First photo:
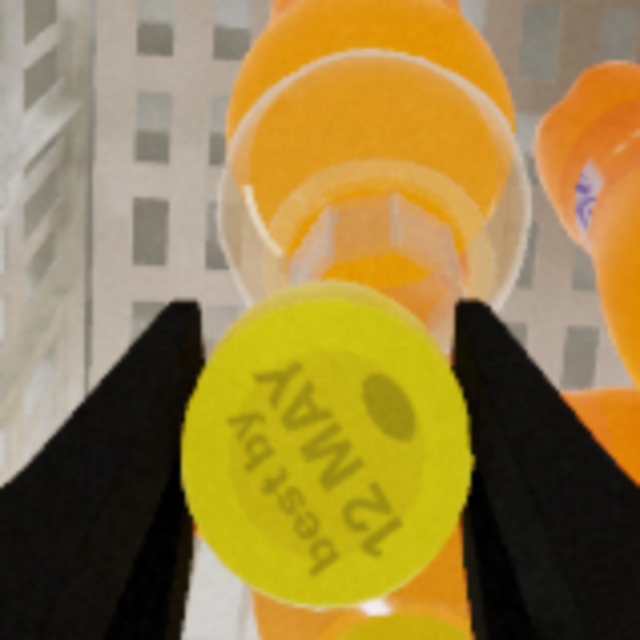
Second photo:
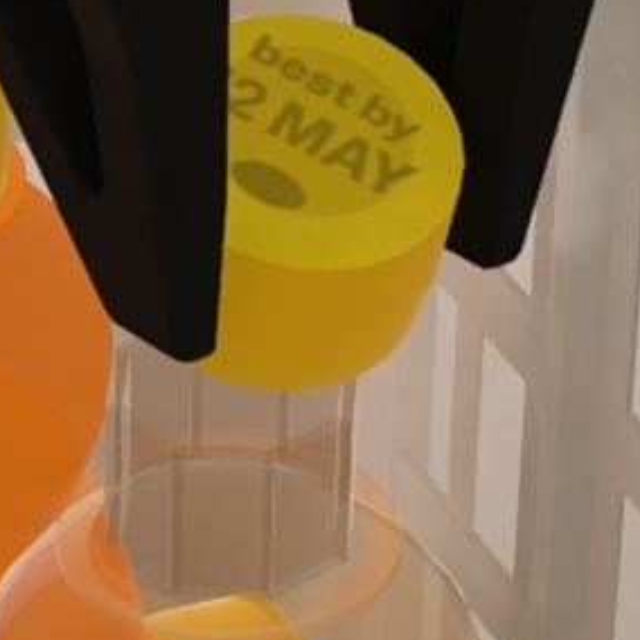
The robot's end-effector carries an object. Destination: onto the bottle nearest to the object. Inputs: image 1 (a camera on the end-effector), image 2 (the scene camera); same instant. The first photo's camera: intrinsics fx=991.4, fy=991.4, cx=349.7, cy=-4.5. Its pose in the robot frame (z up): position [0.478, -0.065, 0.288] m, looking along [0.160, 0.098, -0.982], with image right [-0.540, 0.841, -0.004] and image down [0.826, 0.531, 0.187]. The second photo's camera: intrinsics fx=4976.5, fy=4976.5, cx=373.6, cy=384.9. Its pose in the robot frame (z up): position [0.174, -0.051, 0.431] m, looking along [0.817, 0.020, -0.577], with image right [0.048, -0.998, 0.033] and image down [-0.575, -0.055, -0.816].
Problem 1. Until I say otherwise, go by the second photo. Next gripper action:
Swing the object's rear end 9.0° left and 19.2° away from the camera, pivoting on its leading end. Move the object 2.9 mm left and 7.2 mm toward the camera. Then guide it straight on.
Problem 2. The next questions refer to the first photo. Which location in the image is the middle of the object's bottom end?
[327, 407]
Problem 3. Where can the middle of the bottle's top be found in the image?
[380, 330]
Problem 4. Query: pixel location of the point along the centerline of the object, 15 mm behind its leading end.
[327, 442]
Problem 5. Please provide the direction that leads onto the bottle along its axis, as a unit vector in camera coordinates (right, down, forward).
[0.00, -0.19, 0.98]
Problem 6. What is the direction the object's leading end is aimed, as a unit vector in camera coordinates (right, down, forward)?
[-0.02, 0.18, 0.98]
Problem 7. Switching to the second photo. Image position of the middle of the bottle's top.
[232, 384]
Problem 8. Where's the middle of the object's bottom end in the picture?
[268, 262]
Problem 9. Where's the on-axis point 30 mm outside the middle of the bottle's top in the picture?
[238, 91]
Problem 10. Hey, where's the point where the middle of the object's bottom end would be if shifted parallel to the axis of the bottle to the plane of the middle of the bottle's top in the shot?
[266, 337]
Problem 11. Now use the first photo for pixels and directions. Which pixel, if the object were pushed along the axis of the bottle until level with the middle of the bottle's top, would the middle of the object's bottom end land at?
[329, 367]
